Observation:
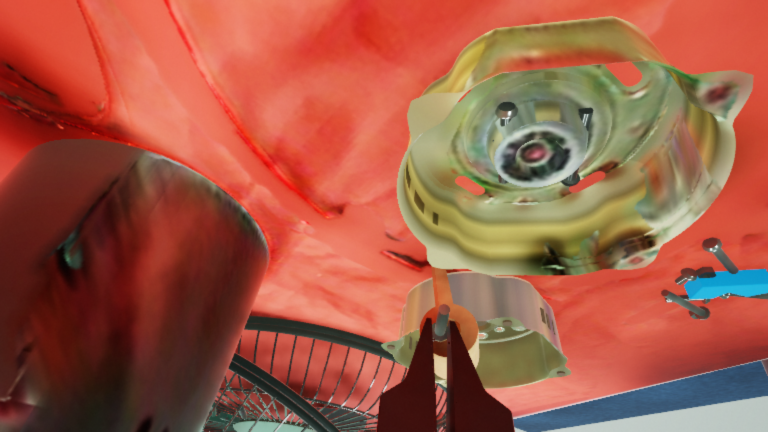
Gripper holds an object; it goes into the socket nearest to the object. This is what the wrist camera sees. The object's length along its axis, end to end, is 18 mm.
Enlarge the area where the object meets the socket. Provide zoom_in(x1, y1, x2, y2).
zoom_in(390, 300, 500, 410)
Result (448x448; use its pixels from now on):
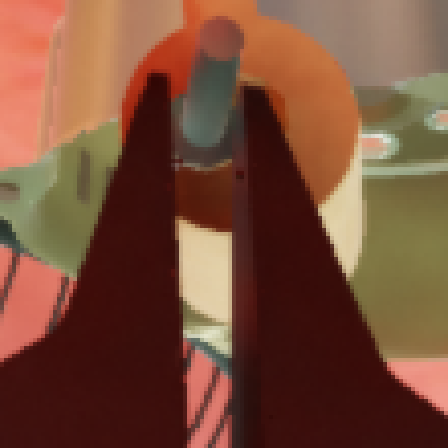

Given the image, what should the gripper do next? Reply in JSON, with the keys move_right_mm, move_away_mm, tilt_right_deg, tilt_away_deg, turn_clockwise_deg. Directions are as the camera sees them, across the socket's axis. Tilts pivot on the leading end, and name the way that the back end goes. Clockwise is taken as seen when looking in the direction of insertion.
{"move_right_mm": 3.2, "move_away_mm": 3.2, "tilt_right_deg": -9, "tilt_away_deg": 3, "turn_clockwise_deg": 0}

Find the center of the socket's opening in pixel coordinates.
(238, 119)

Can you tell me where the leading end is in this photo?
(200, 139)

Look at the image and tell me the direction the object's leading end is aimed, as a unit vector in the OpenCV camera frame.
[0.02, 0.63, 0.78]

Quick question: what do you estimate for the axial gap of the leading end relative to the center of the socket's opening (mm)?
4.1 mm

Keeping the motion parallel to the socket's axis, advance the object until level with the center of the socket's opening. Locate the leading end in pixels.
(204, 162)
